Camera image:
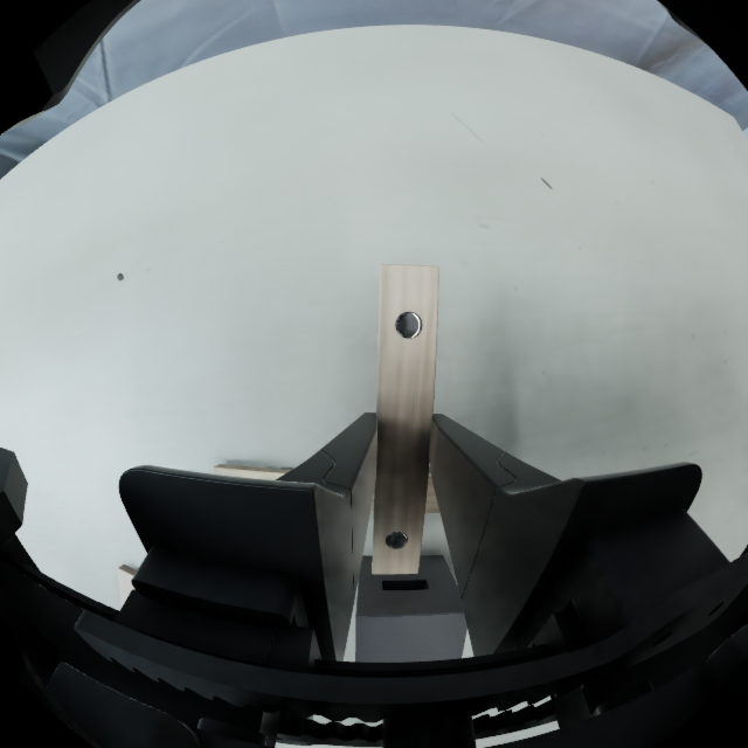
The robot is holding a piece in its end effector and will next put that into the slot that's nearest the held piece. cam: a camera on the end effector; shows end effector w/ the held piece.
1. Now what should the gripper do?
Tilt the piece's back end 13° further from the camera, pivoting on its leading end. Shift the piece 0.5 cm to the right and 0.8 cm further from the camera. Then guide it straight in.

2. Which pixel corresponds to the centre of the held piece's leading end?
(394, 569)

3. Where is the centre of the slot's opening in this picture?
(405, 585)

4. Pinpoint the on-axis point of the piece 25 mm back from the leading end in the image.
(398, 517)

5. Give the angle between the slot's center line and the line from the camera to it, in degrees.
58

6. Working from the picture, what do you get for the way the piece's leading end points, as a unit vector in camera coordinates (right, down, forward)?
[-0.02, 0.99, 0.17]

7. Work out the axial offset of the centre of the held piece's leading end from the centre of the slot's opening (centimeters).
1.3

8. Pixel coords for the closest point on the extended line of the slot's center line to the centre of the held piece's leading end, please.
(406, 560)

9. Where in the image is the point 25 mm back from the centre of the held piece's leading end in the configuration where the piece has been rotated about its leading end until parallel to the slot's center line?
(397, 511)

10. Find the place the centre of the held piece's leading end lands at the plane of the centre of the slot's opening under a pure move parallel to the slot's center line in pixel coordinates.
(393, 595)
